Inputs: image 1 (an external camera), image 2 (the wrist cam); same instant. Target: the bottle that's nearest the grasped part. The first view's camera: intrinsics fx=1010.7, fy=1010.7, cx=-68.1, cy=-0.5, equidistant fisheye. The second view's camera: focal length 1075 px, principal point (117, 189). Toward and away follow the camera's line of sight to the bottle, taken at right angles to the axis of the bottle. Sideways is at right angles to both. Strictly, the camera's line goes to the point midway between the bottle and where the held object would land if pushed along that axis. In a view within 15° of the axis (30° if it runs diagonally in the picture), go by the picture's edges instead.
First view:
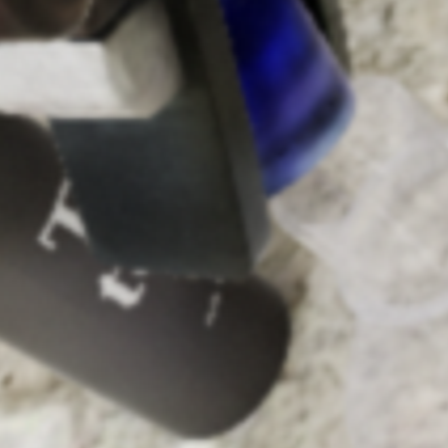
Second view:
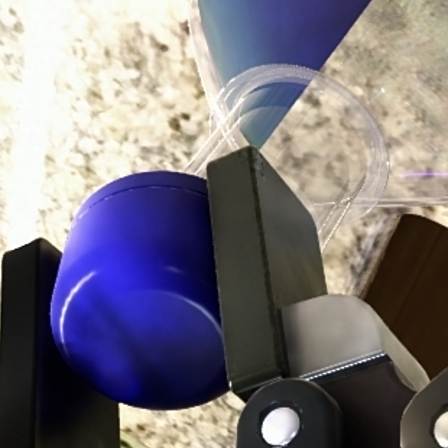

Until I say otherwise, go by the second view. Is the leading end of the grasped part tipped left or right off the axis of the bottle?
Left

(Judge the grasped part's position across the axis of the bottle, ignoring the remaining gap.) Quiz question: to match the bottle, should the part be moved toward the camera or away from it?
Toward it

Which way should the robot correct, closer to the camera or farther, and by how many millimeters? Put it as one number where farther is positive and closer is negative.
-2.8 mm

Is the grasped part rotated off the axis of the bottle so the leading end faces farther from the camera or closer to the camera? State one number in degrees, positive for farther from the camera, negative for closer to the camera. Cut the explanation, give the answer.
15

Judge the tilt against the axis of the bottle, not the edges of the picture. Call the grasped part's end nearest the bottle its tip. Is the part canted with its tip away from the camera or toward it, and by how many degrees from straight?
Tip away from the camera, 15°

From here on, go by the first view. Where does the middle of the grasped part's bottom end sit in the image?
(252, 151)

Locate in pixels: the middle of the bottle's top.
(338, 154)

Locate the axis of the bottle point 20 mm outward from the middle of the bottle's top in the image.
(243, 75)

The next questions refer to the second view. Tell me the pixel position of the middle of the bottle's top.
(245, 221)

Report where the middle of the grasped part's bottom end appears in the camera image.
(167, 255)

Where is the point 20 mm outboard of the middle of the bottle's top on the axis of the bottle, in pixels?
(188, 301)

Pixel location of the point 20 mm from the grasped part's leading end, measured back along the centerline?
(152, 343)

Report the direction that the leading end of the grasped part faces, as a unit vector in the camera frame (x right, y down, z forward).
[0.14, -0.55, 0.82]

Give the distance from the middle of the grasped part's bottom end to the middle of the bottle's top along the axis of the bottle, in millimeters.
12.8 mm

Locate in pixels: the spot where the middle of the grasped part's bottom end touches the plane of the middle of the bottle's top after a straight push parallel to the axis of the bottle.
(205, 207)

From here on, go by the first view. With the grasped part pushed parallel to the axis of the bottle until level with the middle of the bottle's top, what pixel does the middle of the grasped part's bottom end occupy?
(312, 198)
